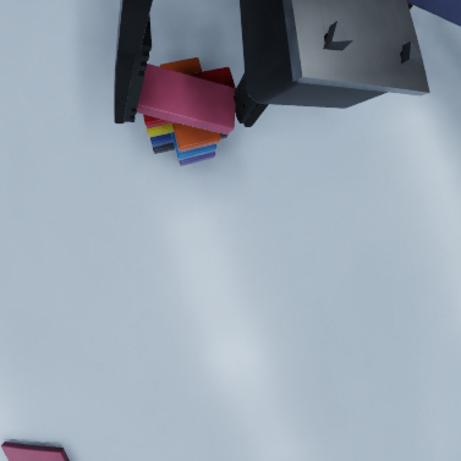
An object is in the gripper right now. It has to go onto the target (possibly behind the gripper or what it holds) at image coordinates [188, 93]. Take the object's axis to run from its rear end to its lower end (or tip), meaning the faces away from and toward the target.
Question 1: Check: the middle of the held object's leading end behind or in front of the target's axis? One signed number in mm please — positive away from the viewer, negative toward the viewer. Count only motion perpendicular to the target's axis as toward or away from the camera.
-7.4
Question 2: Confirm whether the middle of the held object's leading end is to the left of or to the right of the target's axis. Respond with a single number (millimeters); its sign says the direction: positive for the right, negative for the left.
-2.9
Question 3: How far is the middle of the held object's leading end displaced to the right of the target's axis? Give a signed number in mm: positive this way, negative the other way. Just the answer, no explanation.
-2.9
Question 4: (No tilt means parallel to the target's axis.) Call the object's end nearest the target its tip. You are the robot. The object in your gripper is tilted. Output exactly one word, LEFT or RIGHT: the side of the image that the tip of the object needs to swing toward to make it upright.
RIGHT
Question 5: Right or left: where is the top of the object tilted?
right
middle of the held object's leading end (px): [181, 102]
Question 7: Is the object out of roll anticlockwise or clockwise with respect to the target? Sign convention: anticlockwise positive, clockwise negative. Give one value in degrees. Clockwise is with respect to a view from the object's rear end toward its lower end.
-22
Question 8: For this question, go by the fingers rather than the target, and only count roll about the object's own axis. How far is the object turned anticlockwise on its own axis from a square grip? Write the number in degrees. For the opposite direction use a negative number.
-13
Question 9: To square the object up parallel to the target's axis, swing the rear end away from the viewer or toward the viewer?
toward
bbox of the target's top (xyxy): [136, 65, 242, 125]
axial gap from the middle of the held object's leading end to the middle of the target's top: 7.6 mm
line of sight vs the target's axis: 24°
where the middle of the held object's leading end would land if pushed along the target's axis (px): [181, 109]
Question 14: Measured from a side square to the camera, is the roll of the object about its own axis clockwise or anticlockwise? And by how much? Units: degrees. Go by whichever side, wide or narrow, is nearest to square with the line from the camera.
18° anticlockwise
